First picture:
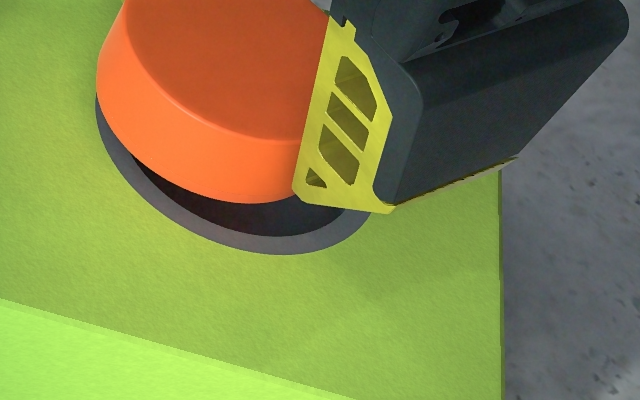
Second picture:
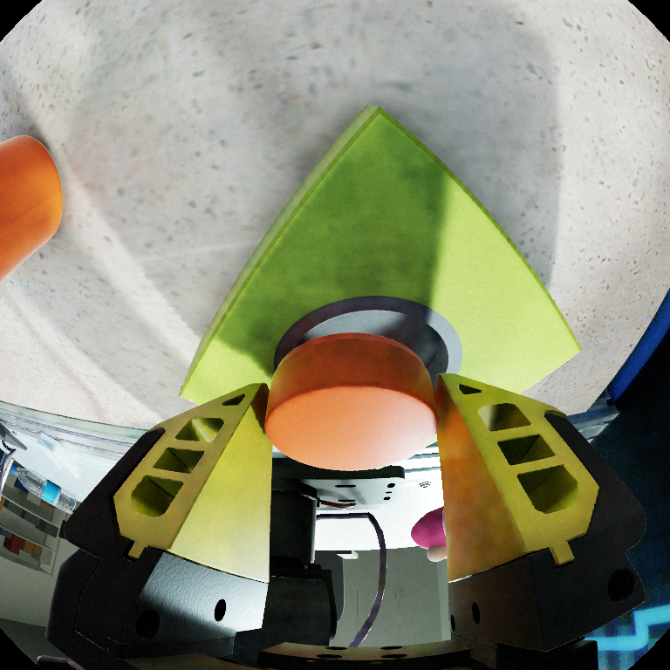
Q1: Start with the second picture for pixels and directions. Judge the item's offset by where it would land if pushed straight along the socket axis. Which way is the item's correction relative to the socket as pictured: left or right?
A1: Right
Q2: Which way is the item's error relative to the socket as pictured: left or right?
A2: Left
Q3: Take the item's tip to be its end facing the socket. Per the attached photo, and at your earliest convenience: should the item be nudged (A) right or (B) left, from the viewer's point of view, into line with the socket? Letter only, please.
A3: A
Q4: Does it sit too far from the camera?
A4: Yes.
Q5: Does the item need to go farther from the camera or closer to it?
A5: Closer to the camera, by 3.8 mm.
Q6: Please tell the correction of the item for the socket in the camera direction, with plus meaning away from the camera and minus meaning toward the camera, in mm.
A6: -3.8 mm
